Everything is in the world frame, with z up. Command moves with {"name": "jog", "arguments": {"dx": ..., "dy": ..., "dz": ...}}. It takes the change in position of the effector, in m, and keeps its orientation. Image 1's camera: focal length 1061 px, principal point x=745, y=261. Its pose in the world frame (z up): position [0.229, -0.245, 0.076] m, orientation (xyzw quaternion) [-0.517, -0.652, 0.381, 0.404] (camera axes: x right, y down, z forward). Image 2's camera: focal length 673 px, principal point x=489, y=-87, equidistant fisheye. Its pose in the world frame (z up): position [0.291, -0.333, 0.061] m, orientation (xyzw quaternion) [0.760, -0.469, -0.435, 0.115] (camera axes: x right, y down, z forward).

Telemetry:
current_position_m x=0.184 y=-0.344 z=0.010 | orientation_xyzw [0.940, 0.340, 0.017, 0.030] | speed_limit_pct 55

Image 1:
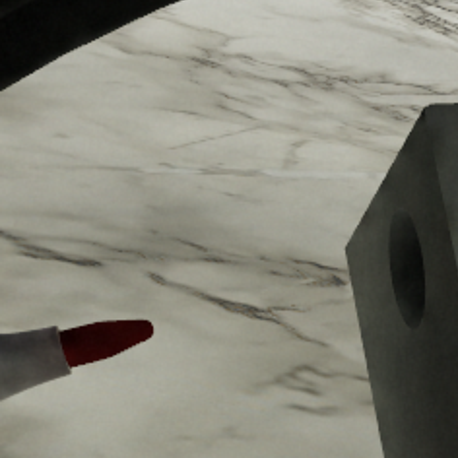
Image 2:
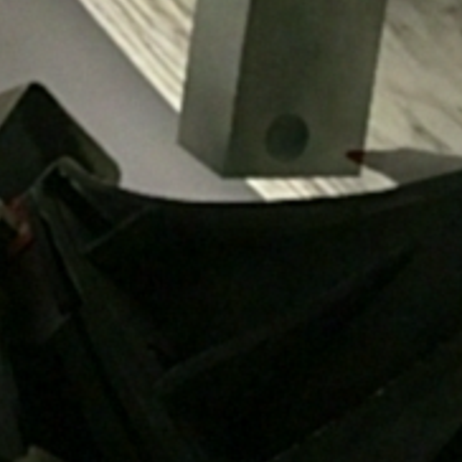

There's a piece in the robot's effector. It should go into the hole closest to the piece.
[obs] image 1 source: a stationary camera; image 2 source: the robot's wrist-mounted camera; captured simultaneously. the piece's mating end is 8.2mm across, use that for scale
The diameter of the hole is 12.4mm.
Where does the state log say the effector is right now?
x=0.184 y=-0.344 z=0.010

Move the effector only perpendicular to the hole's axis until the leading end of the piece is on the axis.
{"name": "jog", "arguments": {"dx": -0.001, "dy": -0.001, "dz": 0.003}}

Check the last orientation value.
[0.940, 0.340, 0.017, 0.030]
